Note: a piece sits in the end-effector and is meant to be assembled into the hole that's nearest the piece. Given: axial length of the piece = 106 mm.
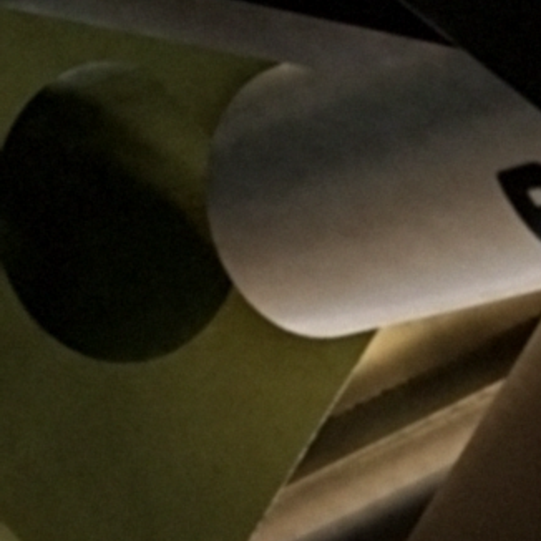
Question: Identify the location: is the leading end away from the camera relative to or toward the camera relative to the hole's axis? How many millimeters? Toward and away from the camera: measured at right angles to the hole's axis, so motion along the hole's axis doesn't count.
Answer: Away, 8.1 mm

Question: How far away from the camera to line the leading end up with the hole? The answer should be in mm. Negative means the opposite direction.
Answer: -8.1
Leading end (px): [318, 196]
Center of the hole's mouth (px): [126, 208]
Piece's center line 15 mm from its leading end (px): [480, 146]
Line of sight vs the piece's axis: 42°
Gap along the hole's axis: 8.3 mm
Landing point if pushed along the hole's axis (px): [233, 222]
